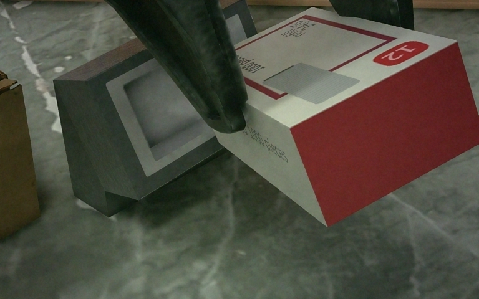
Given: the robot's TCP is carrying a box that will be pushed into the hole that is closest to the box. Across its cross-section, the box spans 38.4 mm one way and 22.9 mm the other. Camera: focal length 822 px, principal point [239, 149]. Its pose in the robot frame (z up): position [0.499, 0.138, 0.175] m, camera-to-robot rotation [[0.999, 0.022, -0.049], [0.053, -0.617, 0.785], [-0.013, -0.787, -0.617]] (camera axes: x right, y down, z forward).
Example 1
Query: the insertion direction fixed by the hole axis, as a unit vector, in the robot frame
[-0.61, 0.66, -0.44]
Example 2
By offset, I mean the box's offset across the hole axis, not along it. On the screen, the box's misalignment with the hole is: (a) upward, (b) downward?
(a) upward
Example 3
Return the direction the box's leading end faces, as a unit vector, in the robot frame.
[-0.39, 0.85, -0.36]
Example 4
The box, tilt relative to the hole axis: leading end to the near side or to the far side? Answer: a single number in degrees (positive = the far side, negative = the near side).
14
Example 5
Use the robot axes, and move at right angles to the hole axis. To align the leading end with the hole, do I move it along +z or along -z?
-z
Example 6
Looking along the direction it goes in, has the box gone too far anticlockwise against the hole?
Yes
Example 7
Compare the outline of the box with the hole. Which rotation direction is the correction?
Clockwise
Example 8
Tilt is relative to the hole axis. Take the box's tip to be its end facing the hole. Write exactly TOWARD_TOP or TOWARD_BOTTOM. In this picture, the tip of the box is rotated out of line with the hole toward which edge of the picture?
TOWARD_TOP
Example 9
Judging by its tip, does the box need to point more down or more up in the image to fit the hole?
down
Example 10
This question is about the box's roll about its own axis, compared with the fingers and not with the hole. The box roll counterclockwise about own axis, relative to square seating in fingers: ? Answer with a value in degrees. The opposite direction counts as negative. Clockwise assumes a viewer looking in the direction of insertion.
5
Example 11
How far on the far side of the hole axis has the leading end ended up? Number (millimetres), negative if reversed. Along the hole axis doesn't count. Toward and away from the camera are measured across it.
7.3
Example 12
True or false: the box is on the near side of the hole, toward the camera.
False
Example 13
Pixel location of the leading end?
[265, 75]
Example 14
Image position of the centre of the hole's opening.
[193, 93]
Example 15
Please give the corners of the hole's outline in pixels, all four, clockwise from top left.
[121, 85], [230, 27], [257, 100], [155, 161]
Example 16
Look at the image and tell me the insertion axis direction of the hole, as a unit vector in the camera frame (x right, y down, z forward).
[-0.57, -0.08, 0.82]
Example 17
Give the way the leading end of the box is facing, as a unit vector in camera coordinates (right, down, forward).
[-0.34, -0.25, 0.91]
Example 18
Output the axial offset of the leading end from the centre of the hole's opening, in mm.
25.0 mm
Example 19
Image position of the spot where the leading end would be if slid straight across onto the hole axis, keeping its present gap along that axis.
[242, 95]
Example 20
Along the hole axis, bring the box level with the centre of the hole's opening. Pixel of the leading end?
[215, 74]
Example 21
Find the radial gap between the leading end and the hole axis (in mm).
9.2 mm
